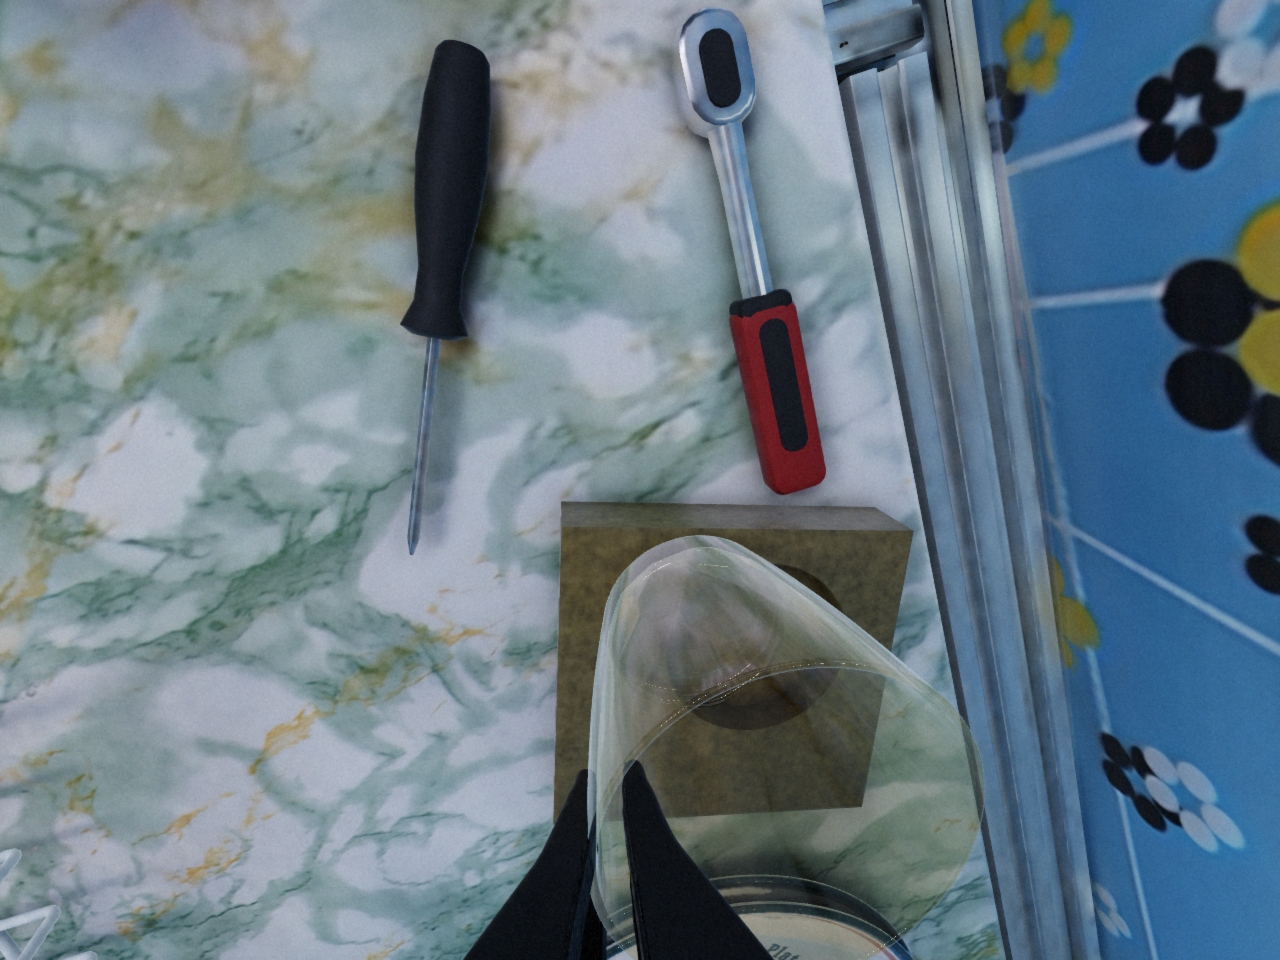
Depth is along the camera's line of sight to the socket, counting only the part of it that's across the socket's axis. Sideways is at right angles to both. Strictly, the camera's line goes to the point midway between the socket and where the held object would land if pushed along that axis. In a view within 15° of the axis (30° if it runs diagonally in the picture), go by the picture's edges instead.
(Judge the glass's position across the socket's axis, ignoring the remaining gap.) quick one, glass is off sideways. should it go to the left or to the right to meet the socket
to the right

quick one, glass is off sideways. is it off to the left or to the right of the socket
to the left

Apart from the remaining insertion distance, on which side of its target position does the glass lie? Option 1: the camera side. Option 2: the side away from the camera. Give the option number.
1
